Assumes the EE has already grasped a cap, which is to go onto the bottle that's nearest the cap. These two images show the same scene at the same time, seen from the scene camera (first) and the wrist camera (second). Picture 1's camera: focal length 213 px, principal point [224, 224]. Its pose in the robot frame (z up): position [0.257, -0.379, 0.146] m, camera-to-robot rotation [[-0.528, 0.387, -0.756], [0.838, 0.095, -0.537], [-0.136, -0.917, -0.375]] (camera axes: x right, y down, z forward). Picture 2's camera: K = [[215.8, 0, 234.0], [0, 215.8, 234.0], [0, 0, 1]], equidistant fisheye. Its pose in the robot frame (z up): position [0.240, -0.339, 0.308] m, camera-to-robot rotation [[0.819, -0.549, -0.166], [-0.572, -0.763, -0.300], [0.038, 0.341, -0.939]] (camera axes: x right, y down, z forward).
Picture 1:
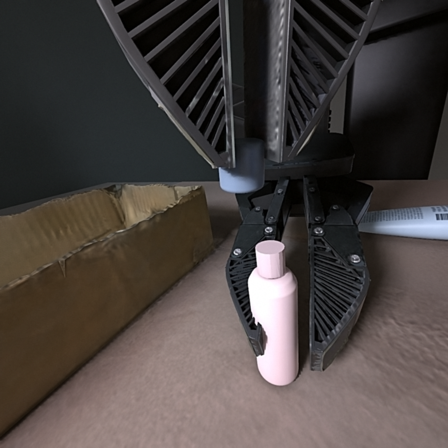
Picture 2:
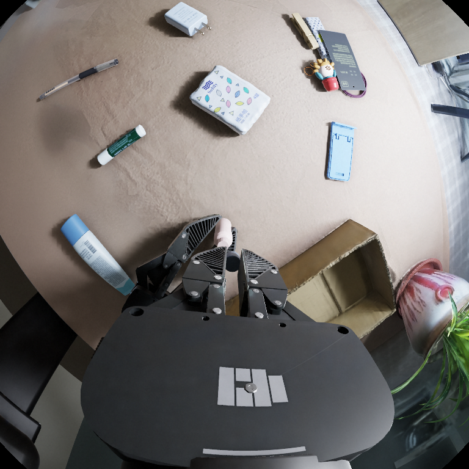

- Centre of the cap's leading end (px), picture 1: [242, 186]
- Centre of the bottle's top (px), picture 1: [269, 246]
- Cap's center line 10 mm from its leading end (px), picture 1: [241, 157]
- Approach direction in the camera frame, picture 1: [0.14, 0.92, 0.37]
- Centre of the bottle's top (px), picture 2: [223, 246]
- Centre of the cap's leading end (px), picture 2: [232, 258]
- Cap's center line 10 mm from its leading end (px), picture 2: [232, 262]
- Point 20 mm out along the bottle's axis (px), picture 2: [222, 254]
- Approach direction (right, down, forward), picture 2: [-0.04, -0.34, 0.94]
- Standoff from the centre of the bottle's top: 26.2 mm
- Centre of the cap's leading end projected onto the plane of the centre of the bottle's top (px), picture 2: [231, 247]
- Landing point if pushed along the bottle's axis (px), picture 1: [248, 251]
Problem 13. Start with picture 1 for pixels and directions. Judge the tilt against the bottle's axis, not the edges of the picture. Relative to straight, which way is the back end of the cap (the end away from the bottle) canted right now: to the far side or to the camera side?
Camera side
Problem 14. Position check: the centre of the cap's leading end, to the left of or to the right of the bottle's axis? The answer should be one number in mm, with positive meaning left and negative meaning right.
8.3
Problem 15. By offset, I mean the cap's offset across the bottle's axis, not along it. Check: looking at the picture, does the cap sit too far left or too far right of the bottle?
Too far left
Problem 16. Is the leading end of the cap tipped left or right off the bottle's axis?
Left
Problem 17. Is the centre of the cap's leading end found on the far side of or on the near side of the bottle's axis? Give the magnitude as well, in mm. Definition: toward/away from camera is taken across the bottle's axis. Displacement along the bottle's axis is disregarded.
2.8 mm to the near side
